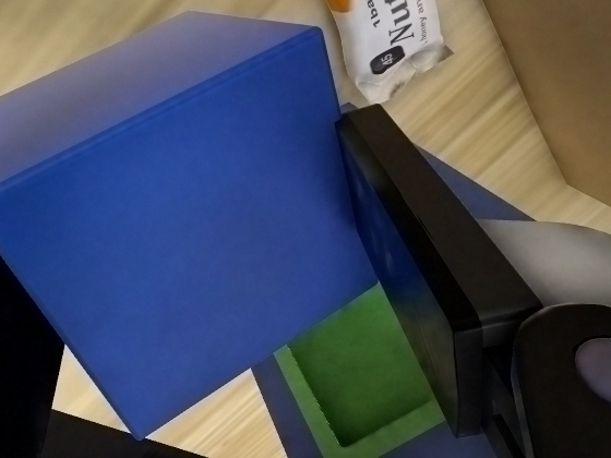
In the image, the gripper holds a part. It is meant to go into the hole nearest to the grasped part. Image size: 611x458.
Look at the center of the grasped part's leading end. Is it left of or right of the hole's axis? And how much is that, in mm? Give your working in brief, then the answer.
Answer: Leading end at (210, 276), hole at (376, 290)
Gap along the axis ≈ 34.5 mm
Pushed straight in, it lands at (259, 356)
Its miss has a component of 134.6 px left
Scale that way ≈ 3.78 px/mm
Offset = 134.6 / 3.78 = 35.6 mm
Final answer: 35.6 mm left

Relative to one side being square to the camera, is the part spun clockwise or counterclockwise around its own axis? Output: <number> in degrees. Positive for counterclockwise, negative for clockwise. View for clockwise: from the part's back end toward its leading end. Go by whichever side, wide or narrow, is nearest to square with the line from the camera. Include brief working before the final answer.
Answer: Across its leading end, its midline runs from (107, 337) to (302, 220)
Square to the camera, that would run from (105, 327) to (309, 227)
So it's rolled about 7° counterclockwise
Final answer: 7

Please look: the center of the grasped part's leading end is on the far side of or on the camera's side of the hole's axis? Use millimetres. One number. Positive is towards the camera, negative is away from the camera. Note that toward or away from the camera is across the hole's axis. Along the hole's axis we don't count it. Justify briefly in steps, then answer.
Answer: Leading end at (210, 276), hole at (376, 290)
Gap along the axis ≈ 34.5 mm
Pushed straight in, it lands at (259, 356)
Its miss has a component of 17.9 px towards the camera
Scale that way ≈ 3.47 px/mm
Offset = 17.9 / 3.47 = 5.2 mm
Final answer: 5.2

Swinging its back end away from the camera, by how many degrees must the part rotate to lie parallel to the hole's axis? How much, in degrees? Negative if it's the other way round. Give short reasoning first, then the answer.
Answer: If it were straight, the part would be seen about 44° from end-on
It's seen about 48° from end-on
Its back end leans 48 - 44 = 4° away from the camera, so its leading end points towards the camera
Final answer: -4

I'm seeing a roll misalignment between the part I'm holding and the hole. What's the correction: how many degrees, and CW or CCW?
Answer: 9° CW

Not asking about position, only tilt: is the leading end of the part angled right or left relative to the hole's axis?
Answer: left

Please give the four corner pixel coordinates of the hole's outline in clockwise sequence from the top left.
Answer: (246, 268), (399, 185), (573, 322), (341, 449)

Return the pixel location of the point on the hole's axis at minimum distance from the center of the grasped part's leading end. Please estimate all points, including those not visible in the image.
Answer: (348, 199)
